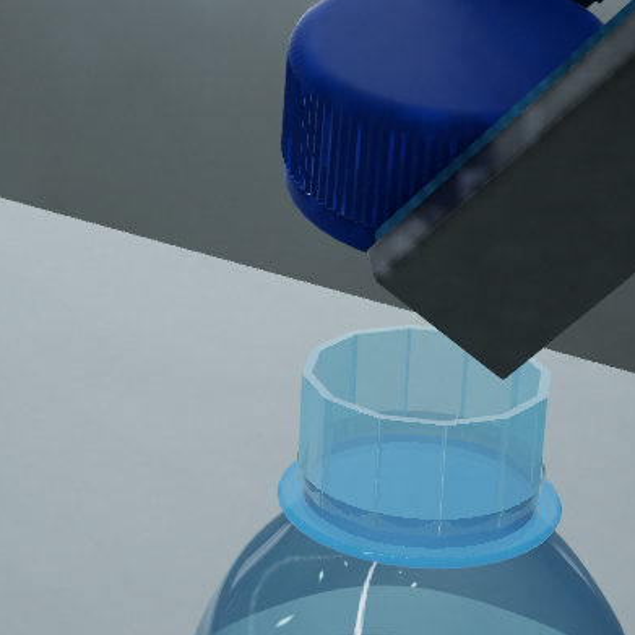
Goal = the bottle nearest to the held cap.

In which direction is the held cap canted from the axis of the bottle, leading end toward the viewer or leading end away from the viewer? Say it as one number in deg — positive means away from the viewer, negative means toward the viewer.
13
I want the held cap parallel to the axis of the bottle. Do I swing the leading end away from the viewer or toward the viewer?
toward
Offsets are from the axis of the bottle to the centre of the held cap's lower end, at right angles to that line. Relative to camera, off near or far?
Near
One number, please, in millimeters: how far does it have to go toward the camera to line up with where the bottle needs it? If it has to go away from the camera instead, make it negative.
-23.7 mm
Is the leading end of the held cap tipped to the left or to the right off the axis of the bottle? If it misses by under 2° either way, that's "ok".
ok
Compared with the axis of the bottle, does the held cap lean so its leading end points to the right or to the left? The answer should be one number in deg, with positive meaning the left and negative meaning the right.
1
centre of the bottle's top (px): (426,372)
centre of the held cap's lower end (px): (444,184)
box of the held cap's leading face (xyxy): [284, 106, 605, 272]
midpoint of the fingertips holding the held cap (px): (401,196)
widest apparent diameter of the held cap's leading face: 322 px
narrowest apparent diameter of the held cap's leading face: 163 px
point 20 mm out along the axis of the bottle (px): (434,241)
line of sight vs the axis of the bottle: 67°
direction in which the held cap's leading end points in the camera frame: [0.00, 0.83, 0.56]
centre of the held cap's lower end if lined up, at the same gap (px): (441,129)
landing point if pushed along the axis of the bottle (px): (427,443)
